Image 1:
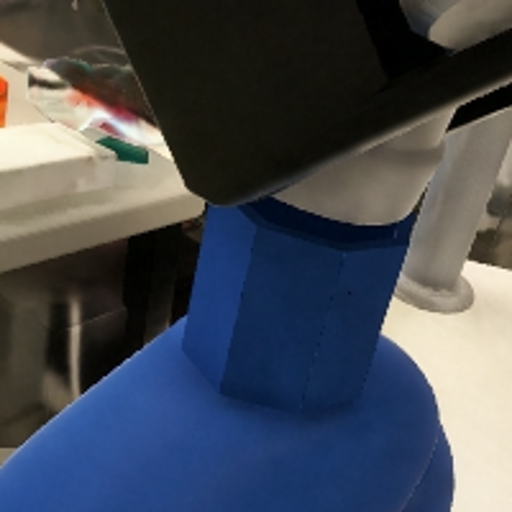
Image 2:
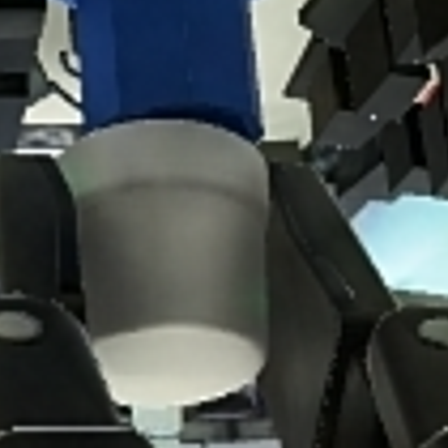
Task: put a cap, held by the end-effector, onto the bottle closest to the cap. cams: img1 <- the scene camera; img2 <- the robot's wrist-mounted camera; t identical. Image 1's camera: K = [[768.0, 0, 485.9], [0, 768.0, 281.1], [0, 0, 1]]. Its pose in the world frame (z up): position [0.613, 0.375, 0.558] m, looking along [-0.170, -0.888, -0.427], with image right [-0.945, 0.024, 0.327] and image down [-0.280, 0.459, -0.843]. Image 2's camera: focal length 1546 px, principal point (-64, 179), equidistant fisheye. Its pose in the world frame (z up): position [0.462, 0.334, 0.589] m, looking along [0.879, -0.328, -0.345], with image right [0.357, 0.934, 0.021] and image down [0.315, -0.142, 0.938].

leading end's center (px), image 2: (155, 181)
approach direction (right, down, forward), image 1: [-0.33, 0.84, 0.43]
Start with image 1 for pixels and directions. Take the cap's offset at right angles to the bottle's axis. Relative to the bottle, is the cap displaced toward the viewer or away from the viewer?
Away from the viewer
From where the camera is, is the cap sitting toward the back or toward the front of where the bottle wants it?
back
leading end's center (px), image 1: (299, 147)
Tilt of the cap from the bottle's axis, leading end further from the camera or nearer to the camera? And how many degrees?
further, 3 deg
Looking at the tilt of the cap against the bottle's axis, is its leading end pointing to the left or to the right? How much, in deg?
left, 12 deg
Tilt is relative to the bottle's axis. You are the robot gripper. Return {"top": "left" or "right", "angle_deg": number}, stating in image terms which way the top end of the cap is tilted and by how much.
{"top": "right", "angle_deg": 12}
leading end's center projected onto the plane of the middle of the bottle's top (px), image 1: (292, 178)
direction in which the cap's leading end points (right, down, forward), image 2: [0.02, -0.85, 0.53]
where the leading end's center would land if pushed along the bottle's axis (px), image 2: (153, 152)
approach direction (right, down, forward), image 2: [-0.02, -0.94, 0.34]
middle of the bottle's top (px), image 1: (320, 200)
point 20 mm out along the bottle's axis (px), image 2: (188, 314)
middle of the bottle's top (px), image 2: (175, 137)
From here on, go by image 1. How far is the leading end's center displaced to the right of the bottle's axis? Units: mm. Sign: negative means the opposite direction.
-3
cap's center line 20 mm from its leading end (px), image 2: (164, 343)
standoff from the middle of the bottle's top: 3 mm
